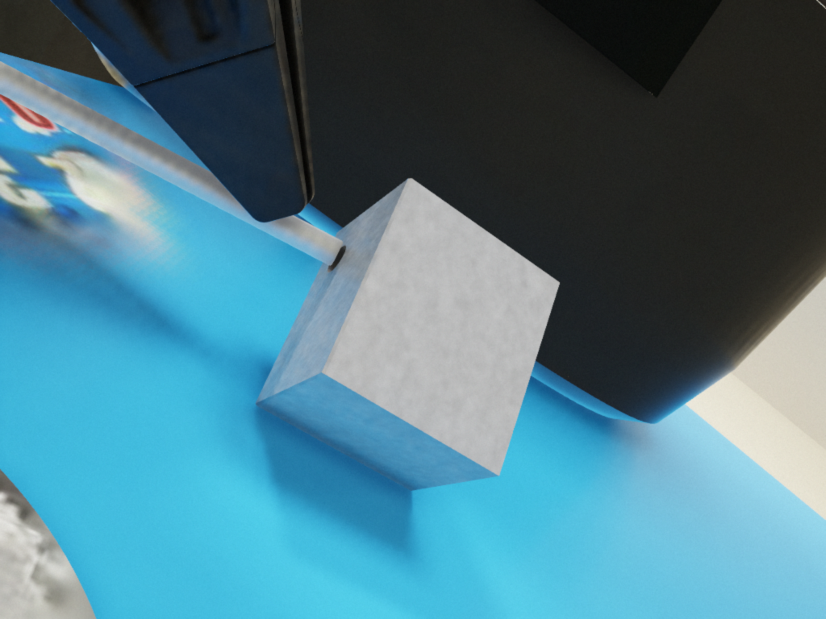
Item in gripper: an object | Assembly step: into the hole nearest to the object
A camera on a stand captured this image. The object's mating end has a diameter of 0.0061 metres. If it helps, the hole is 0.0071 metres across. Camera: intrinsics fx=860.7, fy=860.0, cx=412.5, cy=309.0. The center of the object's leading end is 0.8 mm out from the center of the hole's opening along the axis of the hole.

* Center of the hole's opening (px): (336, 258)
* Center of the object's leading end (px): (337, 254)
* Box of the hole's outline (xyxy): [327, 245, 346, 272]
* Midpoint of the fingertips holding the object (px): (283, 212)
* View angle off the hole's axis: 77°
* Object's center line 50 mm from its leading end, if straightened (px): (128, 119)
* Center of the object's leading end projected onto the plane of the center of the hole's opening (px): (340, 256)
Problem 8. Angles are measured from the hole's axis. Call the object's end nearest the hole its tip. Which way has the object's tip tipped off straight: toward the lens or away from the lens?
Toward the lens, by 13°.
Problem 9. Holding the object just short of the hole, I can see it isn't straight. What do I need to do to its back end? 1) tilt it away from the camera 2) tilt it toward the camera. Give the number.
2
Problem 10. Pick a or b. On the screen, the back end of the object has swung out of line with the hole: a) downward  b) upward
a
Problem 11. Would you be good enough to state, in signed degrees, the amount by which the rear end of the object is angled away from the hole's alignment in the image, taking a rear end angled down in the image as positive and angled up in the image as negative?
+5°
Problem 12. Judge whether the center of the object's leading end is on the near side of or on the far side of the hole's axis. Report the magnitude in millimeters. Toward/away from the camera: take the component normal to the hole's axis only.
Near side, 1.5 mm
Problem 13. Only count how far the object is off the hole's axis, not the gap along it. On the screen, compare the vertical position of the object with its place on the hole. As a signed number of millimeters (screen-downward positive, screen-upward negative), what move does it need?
+1.0 mm
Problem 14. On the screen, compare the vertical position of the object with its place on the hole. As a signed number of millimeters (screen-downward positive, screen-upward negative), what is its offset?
-1.0 mm
